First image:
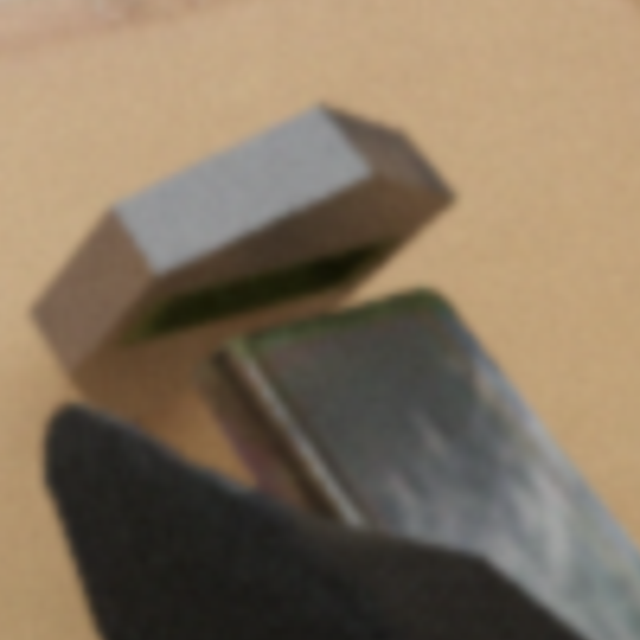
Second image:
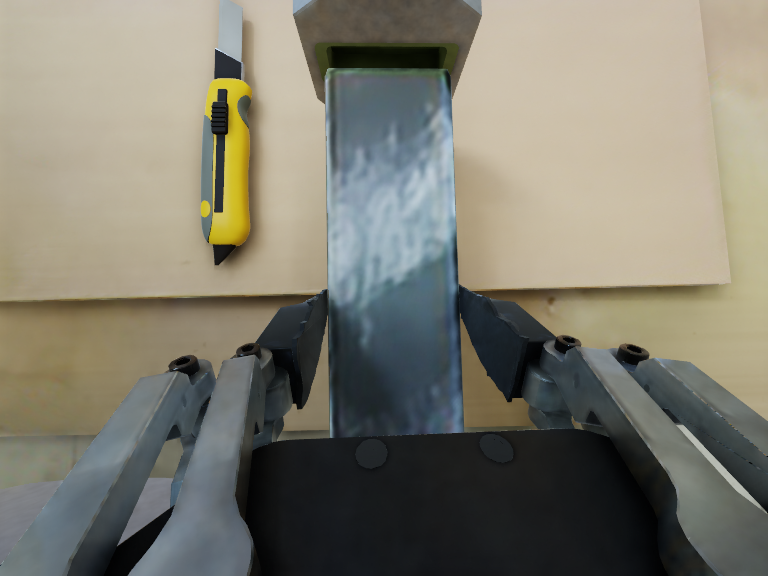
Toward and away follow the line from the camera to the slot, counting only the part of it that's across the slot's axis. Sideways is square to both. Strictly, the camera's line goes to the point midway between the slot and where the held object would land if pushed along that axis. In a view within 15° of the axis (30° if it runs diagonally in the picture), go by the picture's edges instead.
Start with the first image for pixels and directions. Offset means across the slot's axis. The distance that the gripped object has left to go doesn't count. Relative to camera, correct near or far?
Far
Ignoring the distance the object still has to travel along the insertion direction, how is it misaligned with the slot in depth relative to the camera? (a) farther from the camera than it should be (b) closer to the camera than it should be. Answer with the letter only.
b
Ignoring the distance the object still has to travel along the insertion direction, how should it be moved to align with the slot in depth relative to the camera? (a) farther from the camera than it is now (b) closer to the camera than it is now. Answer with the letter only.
a
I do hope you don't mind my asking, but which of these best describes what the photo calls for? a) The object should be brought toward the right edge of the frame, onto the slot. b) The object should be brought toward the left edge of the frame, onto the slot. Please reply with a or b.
b
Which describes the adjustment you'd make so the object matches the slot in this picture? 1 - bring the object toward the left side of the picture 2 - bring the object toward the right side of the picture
1
